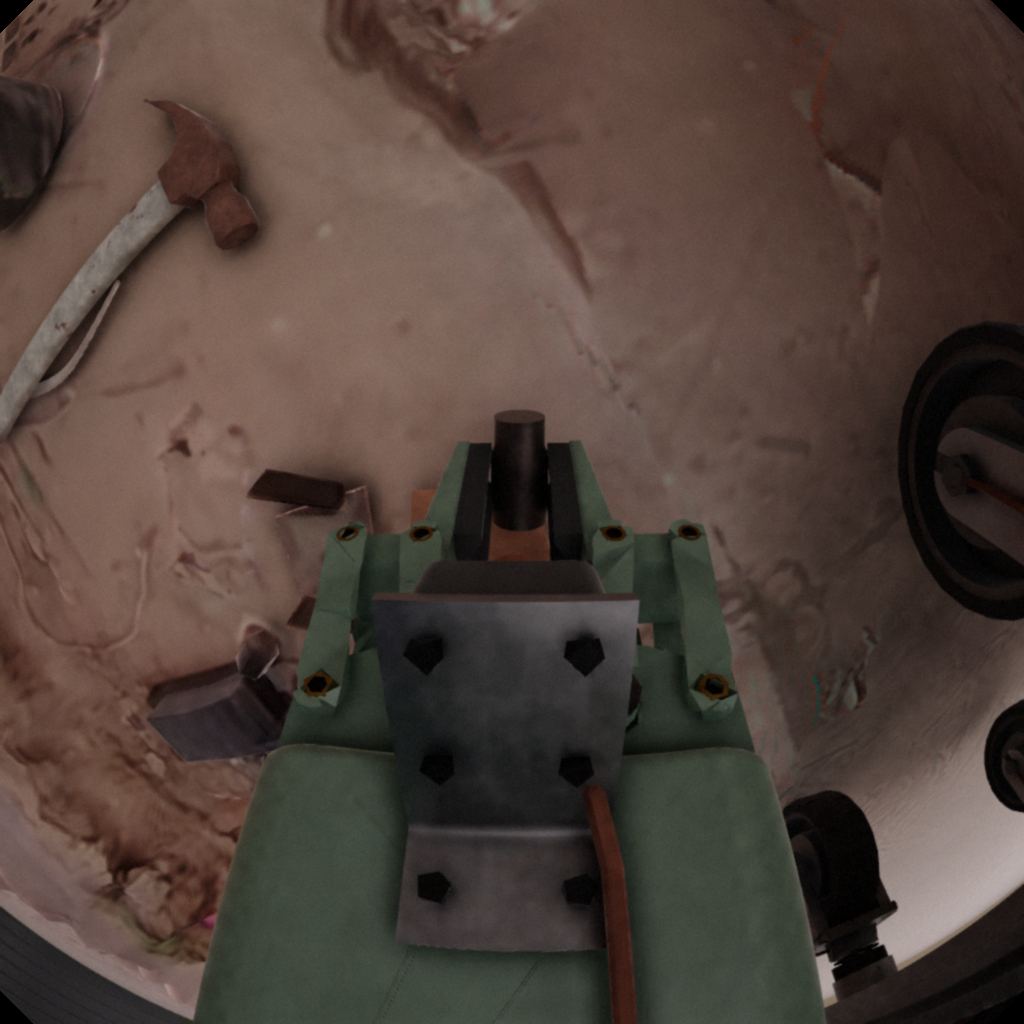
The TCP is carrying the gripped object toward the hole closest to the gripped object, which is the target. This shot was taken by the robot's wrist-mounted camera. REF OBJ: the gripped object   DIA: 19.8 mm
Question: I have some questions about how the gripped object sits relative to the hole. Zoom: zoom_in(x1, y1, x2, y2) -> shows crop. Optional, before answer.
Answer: zoom_in(360, 350, 660, 650)
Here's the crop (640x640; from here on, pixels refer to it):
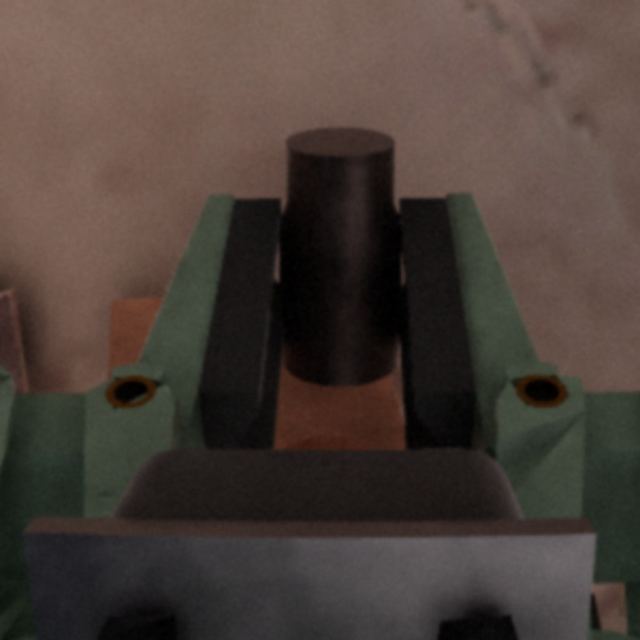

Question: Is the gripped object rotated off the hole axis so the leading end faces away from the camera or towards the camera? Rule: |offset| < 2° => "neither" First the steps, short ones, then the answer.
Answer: If it were straight, the gripped object would be seen about 52° from end-on
It's seen about 62° from end-on
Its tail end leans 62 - 52 = 10° away from the camera, so its leading end points towards the camera
Final answer: Towards

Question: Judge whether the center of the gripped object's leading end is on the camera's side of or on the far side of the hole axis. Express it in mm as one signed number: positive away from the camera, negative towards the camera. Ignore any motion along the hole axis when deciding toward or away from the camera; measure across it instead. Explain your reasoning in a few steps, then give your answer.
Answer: Leading end at (340, 358), hole at (326, 474)
Gap along the axis ≈ 29.5 mm
Pushed straight in, it lands at (337, 481)
Its miss has a component of 6.8 px towards the camera
Scale that way ≈ 3.73 px/mm
Offset = 6.8 / 3.73 = 1.8 mm
Final answer: -1.8

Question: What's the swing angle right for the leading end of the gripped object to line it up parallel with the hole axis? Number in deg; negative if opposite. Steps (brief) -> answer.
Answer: Leading end at (340, 358)
30 mm back along its center line: (340, 189)
If it were straight, that would be at (343, 204)
The difference has a component of 3.6 px left
At about 6.44 px/mm, that's 3.6 / 6.44 = 0.6 mm
Its tail end leans asin(0.6 / 30) = 1° that way, so its leading end points right
Final answer: -1

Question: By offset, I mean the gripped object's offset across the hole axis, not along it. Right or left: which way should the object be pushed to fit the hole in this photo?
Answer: It should be pushed to the left.
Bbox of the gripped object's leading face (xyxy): [281, 332, 399, 387]
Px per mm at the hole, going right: 5.3
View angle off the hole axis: 45°
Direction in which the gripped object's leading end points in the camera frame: [0.01, 0.89, 0.45]
